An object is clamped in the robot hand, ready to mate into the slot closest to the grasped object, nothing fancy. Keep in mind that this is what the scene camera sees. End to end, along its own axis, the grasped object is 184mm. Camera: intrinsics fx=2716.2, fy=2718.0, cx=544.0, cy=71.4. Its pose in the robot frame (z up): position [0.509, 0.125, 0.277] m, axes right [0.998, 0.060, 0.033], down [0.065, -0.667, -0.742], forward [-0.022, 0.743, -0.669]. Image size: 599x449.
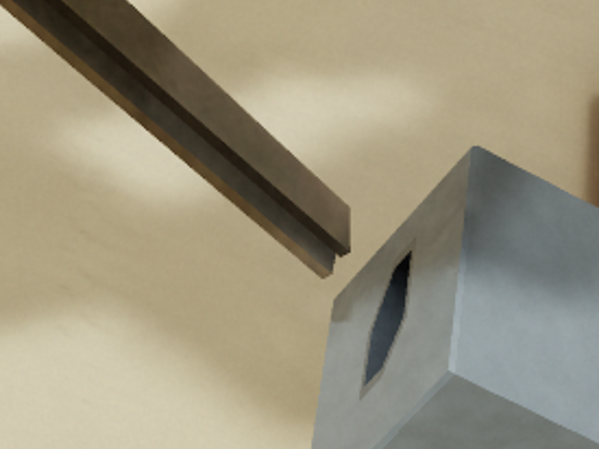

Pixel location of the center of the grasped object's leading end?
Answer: x=342, y=248
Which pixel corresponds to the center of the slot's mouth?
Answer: x=388, y=317
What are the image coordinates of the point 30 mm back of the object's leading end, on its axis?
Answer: x=145, y=75
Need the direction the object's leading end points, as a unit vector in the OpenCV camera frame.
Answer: [0.63, 0.62, 0.47]
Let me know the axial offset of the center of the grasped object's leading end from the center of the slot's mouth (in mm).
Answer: 6.4 mm
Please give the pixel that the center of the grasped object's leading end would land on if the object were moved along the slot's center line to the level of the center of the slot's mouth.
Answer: x=393, y=273
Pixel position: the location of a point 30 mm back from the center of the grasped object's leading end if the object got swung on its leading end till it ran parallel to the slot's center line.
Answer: x=93, y=125
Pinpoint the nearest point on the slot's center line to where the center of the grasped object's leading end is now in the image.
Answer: x=336, y=292
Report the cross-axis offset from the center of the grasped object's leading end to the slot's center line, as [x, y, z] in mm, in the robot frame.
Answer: [0.2, -6.7, 0.3]
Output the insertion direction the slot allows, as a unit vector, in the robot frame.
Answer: [0.85, 0.00, -0.52]
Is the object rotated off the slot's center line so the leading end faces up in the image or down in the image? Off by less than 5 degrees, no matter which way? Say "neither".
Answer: Down
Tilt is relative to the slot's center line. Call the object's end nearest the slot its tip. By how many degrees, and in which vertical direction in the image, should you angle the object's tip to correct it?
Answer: 13° up
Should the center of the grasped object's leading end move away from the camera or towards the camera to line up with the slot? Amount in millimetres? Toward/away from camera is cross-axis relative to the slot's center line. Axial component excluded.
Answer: Towards, 5.0 mm
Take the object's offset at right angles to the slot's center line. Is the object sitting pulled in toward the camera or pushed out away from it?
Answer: Pushed out away from the camera, 5.0 mm.
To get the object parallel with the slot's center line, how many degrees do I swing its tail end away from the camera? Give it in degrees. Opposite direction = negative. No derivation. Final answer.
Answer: 11
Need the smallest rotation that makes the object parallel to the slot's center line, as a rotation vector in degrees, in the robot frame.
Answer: [1, -17, 1]
